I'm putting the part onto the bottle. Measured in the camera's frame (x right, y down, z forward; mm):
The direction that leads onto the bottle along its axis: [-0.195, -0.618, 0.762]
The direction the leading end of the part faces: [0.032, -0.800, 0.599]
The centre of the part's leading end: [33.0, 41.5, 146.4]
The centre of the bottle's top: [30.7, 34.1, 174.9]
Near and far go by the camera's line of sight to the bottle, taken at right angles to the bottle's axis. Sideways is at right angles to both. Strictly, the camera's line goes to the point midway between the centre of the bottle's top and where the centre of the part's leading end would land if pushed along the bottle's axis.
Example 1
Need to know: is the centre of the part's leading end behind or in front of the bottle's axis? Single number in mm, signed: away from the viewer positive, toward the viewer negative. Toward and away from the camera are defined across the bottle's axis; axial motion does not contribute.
-12
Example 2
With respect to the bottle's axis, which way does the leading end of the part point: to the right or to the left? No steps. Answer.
Right
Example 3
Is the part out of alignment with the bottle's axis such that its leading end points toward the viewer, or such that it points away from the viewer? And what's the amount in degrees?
9° toward
